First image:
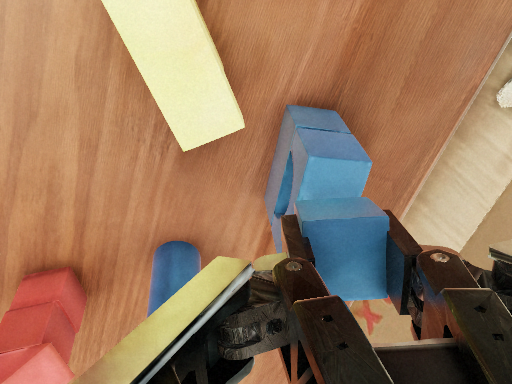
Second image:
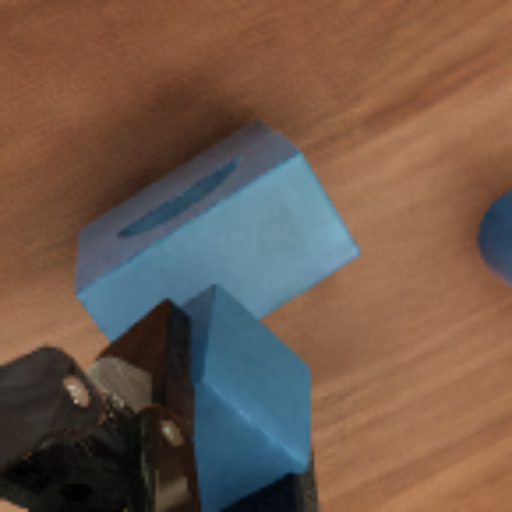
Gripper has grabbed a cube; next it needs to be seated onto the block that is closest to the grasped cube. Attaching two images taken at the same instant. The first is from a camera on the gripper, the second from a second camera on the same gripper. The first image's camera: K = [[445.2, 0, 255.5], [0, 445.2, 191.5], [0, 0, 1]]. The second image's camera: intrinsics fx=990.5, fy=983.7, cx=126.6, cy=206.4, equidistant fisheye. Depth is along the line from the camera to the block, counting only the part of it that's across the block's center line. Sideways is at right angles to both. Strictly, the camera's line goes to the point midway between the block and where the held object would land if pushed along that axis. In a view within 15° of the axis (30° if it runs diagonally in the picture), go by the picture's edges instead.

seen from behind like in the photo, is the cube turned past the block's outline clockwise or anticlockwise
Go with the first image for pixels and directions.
anticlockwise
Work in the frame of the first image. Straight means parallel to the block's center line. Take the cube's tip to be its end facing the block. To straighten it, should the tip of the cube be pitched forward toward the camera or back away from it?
The tip should be pitched forward toward the camera.
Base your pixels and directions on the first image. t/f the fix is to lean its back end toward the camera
false
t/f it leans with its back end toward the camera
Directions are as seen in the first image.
true
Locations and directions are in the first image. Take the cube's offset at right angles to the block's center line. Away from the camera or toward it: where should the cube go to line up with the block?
Away from it
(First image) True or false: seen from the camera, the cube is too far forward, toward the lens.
True
